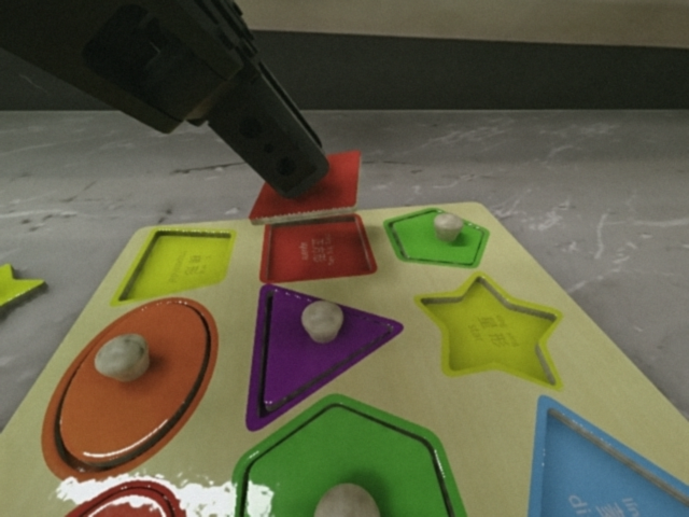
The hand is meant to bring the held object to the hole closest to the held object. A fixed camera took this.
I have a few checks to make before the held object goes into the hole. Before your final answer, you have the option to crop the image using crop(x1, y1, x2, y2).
crop(220, 110, 440, 330)
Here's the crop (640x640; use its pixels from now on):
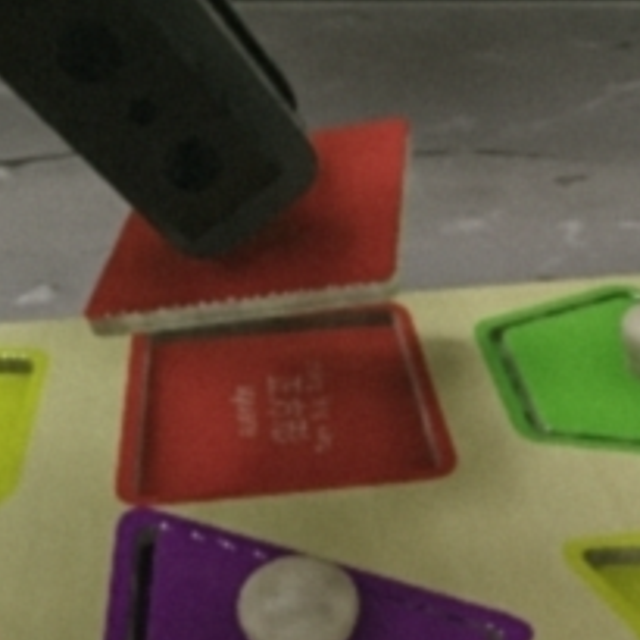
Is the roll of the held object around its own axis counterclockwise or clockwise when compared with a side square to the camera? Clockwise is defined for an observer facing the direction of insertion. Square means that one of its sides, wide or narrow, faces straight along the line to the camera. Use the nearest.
Clockwise
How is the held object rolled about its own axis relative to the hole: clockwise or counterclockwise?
Clockwise
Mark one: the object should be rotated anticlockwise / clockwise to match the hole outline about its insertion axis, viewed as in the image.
anticlockwise
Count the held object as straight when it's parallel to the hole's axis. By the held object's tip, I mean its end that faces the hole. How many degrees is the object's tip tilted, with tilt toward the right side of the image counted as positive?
12°
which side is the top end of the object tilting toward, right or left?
left
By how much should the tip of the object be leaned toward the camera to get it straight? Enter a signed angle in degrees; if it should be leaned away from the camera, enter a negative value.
4°
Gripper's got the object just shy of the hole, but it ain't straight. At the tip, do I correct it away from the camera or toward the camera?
Toward
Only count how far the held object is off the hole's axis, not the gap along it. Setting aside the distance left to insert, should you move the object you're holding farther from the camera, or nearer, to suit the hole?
Nearer
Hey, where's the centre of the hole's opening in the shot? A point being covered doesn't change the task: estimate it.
(280, 389)
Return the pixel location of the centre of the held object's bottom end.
(263, 230)
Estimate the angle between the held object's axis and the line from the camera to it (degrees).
60°
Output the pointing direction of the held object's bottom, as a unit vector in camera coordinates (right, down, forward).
[0.21, 0.70, 0.69]
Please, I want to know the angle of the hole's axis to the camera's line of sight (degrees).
54°
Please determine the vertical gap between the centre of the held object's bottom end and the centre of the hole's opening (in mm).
26 mm
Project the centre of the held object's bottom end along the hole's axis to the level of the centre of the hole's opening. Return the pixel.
(276, 381)
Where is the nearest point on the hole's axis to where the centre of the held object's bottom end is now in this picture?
(268, 237)
